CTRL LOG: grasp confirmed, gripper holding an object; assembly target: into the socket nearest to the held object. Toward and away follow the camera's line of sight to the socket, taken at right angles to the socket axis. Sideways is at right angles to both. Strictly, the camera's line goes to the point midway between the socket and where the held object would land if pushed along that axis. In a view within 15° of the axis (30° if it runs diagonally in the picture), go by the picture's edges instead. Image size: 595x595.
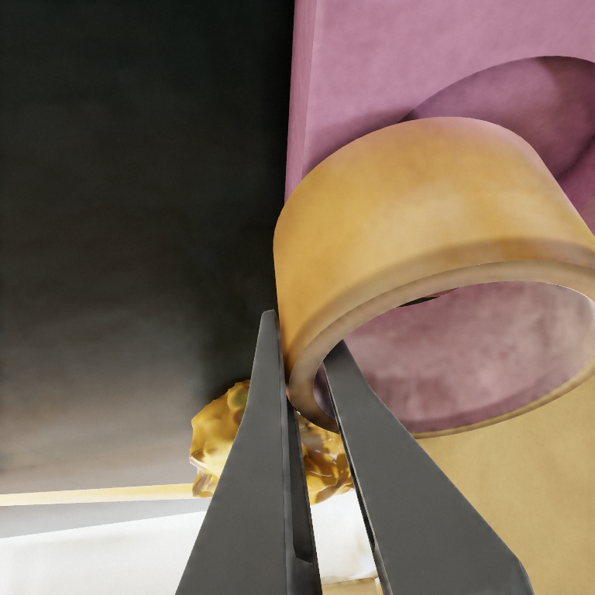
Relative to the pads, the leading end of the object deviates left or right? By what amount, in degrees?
3° right
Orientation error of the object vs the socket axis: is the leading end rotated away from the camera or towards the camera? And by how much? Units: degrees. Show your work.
If it were straight, the object would be seen about 53° from end-on
It's seen about 48° from end-on
Its tail end leans 53 - 48 = 5° towards the camera, so its leading end points away from the camera
=> 5° away
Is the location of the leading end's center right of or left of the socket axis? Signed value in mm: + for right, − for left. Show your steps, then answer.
Leading end at (407, 239), socket at (484, 187)
Gap along the axis ≈ 11.2 mm
Pushed straight in, it lands at (398, 212)
Its miss has a component of 88.8 px left
Scale that way ≈ 3.33 px/mm
Offset = 88.8 / 3.33 = 26.7 mm
=> -26.7
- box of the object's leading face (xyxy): [273, 114, 548, 319]
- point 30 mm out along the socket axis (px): (521, 262)
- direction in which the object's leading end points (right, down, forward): [-0.09, -0.78, 0.62]
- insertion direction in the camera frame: [-0.13, -0.82, 0.55]
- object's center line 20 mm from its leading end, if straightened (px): (425, 291)
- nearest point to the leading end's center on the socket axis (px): (497, 213)
